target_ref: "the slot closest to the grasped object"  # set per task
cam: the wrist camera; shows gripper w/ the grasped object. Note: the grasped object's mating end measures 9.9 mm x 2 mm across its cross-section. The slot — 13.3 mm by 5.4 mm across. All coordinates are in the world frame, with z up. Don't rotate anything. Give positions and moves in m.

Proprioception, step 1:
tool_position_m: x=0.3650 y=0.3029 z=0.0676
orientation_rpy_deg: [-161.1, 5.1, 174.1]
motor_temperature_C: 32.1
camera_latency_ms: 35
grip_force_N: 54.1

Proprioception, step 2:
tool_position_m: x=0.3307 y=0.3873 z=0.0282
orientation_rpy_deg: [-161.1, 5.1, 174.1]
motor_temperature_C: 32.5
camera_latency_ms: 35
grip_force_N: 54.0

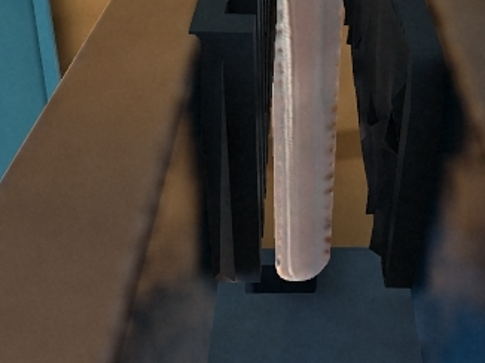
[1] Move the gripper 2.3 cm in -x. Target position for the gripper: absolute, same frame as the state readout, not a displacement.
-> x=0.3077 y=0.3873 z=0.0282

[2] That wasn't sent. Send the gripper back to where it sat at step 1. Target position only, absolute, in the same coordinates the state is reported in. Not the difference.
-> x=0.3650 y=0.3029 z=0.0676
